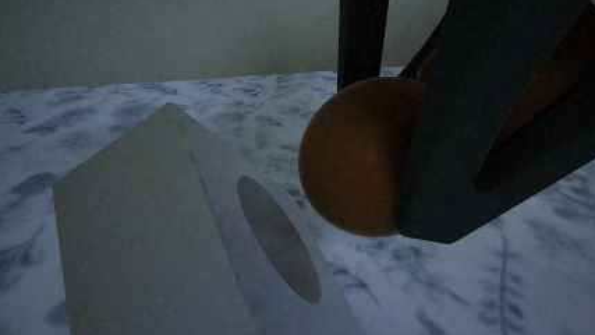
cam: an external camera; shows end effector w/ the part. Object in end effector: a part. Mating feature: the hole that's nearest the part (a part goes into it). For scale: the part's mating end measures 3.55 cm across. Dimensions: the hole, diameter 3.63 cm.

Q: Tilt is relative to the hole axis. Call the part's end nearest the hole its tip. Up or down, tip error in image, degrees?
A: Up 3°
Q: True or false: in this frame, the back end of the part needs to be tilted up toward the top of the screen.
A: True
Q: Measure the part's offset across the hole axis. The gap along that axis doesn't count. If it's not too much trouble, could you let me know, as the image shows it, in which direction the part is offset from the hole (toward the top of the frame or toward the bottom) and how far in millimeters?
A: Toward the top of the frame, 4.2 mm
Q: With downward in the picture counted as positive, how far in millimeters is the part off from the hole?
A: -4.2 mm
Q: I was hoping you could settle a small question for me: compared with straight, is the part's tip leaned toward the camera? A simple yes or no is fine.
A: Yes
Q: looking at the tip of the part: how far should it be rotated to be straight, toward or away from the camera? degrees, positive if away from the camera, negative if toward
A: +2°
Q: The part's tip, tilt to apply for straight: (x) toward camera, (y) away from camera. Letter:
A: y
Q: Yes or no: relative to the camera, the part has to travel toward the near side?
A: No
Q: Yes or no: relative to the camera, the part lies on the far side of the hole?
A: No
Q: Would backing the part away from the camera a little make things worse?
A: No
